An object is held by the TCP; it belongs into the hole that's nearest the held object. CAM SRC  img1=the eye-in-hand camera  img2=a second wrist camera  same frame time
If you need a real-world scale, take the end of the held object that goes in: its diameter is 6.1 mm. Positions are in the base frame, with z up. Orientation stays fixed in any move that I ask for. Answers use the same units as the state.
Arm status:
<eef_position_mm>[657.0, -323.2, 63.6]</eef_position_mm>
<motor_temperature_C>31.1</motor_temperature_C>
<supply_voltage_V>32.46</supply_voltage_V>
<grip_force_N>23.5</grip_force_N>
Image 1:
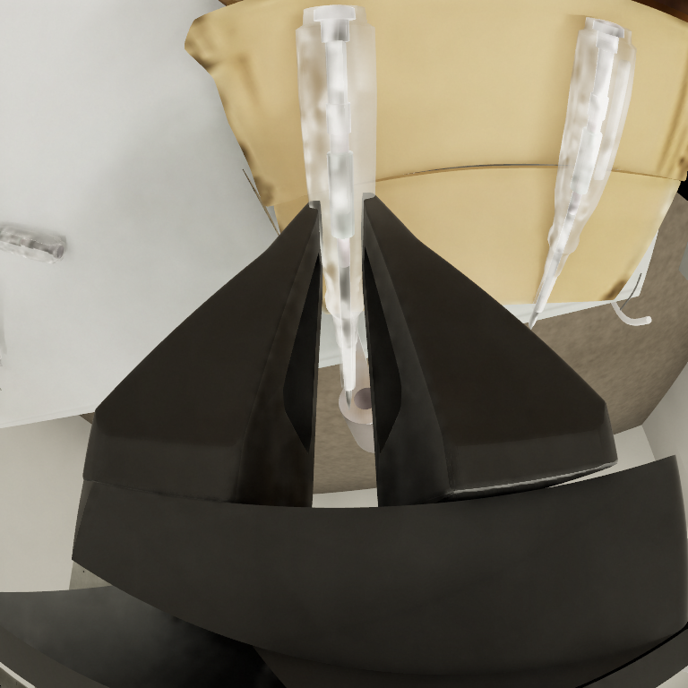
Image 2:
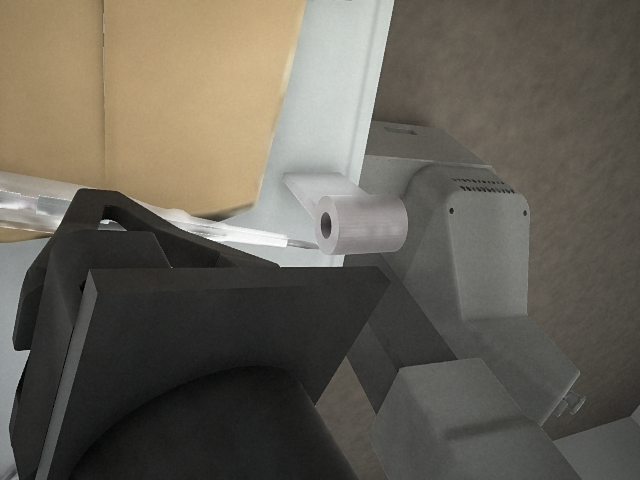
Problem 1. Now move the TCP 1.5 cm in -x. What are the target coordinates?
[642.0, -323.2, 63.6]
